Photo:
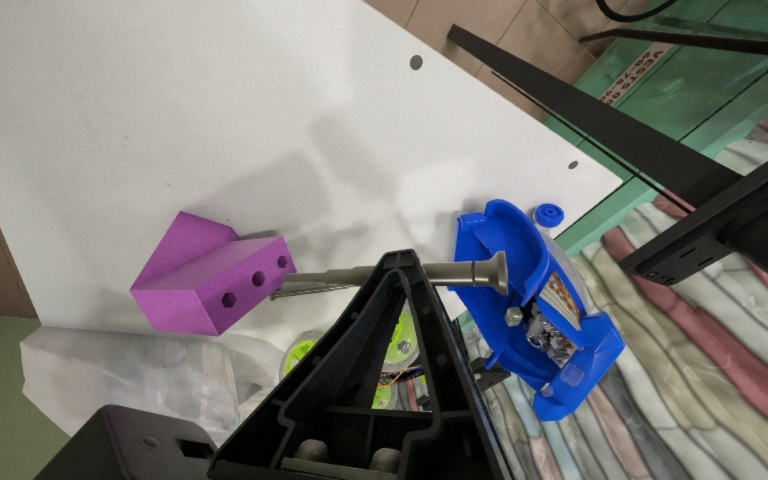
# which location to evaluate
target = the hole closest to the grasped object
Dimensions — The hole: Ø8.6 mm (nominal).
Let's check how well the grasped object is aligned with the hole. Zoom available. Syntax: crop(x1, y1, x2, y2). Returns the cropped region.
crop(180, 200, 320, 340)
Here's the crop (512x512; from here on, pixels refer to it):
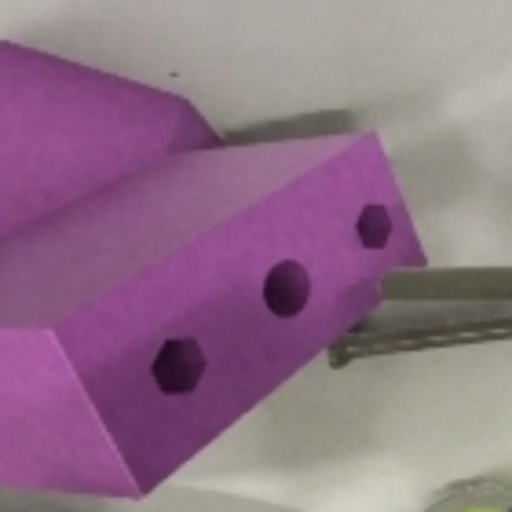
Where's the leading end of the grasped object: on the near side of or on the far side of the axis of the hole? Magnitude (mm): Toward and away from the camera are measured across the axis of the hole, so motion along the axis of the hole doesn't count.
4.9 mm to the near side
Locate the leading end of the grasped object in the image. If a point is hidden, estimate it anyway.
(375, 285)
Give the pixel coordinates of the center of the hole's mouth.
(287, 288)
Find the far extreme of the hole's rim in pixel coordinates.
(310, 288)
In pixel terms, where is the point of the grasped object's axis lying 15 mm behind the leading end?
(459, 283)
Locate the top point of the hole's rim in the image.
(288, 259)
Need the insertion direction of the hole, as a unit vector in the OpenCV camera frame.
[-0.90, 0.08, 0.42]
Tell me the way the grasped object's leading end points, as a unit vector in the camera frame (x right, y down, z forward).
[-0.90, 0.08, 0.43]
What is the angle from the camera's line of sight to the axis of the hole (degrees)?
40.9
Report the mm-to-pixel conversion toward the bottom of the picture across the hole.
6.6
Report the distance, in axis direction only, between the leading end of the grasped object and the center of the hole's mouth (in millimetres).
22.7
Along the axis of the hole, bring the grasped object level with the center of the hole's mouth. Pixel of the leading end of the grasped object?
(260, 289)
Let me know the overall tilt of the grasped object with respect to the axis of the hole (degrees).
0.6
